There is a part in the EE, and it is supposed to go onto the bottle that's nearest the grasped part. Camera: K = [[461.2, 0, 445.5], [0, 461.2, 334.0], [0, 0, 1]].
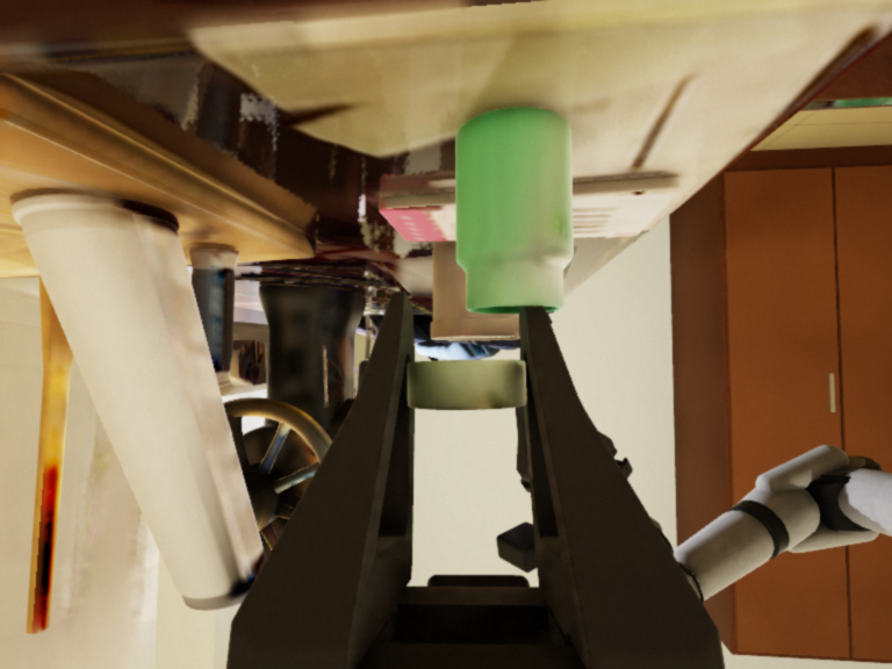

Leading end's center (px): (466, 361)
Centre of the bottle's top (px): (514, 310)
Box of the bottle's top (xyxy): [466, 305, 563, 314]
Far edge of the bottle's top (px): (512, 314)
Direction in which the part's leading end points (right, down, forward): [-0.02, -1.00, 0.08]
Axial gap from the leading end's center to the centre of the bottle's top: 13 mm
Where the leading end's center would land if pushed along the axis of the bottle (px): (465, 309)
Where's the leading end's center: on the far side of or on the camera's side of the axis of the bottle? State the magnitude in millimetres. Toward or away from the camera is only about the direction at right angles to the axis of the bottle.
Can't tell exactly from this view: somewhere between 8 mm to the camera's side and 4 mm to the far side. I'd look again from closer, or from another side.
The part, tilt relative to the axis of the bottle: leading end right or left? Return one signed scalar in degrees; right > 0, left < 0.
-1
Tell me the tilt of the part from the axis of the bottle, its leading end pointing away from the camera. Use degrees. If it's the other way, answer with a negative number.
+2
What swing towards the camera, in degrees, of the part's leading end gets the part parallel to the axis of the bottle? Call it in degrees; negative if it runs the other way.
+2
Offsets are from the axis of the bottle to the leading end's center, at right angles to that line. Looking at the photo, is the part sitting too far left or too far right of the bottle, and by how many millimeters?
Too far left, 12 mm
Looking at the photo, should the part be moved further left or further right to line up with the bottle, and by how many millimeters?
Further right, 12 mm
